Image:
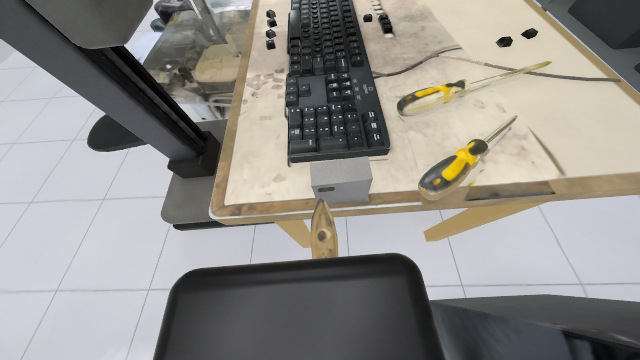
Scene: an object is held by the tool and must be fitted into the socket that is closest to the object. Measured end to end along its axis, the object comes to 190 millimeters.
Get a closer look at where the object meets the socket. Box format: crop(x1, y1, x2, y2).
crop(270, 170, 390, 290)
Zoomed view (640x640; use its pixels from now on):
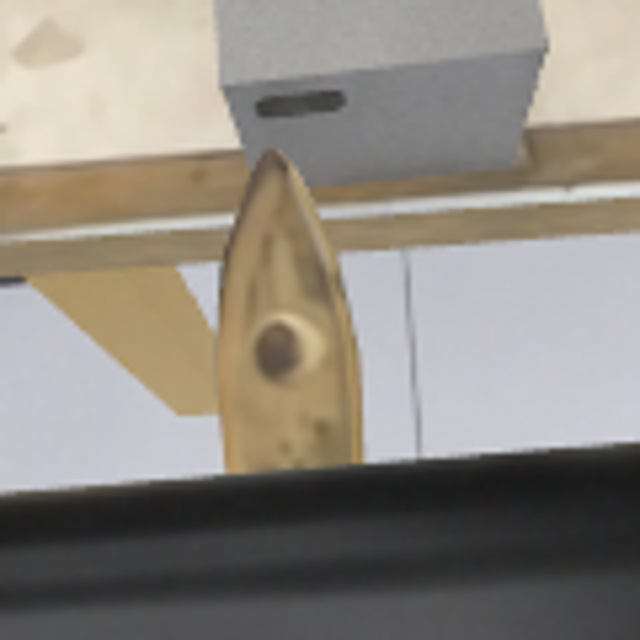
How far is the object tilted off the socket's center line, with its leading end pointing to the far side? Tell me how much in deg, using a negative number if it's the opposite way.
-4
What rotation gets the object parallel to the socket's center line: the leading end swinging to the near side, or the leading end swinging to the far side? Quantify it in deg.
far side, 4°
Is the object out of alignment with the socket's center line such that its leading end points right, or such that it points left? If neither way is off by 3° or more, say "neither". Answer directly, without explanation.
neither
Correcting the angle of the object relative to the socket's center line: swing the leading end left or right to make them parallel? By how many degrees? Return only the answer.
0°
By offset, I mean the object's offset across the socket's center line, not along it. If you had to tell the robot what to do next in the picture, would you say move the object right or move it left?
I'd say move it right.
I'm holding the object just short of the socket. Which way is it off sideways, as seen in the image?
Left.
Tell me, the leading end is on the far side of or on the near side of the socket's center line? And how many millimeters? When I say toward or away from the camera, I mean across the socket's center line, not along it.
Unclear from this view: probably between 11.0 mm to the near side and 1.0 mm to the near side. A closer look or another angle would help.
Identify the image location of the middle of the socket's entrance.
[299, 104]
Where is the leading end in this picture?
[272, 150]
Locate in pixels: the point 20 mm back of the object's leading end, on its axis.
[281, 269]
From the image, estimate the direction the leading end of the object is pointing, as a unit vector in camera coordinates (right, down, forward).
[-0.07, -0.92, 0.38]
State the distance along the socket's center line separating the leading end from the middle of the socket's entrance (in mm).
11.7 mm
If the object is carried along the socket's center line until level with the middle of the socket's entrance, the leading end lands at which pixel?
[266, 88]
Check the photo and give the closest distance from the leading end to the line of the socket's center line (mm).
10.2 mm
